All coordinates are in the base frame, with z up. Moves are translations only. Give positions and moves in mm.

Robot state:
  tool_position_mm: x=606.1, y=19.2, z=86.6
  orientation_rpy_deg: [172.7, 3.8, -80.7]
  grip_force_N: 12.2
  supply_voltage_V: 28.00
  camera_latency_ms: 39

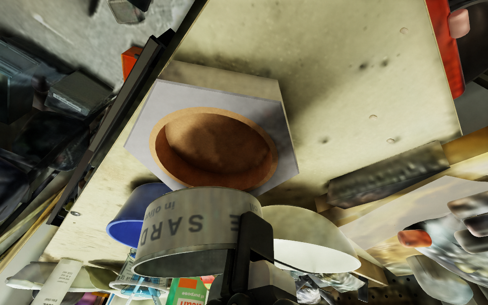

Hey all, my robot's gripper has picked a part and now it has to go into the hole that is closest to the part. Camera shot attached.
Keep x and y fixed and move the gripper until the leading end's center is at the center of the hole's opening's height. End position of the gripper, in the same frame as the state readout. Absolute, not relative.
x=606.1, y=19.2, z=60.9
